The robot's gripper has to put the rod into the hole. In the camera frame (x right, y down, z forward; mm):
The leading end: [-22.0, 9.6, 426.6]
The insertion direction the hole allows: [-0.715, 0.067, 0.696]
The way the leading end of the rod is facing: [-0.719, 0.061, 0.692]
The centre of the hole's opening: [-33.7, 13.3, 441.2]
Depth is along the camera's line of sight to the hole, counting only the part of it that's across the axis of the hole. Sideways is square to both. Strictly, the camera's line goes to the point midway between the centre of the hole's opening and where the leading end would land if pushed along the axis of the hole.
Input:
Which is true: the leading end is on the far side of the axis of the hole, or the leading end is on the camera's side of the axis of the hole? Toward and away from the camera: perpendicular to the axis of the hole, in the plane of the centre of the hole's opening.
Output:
Camera's side

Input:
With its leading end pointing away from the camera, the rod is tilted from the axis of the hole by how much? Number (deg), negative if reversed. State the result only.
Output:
-0.3

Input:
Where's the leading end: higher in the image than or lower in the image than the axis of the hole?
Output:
Higher
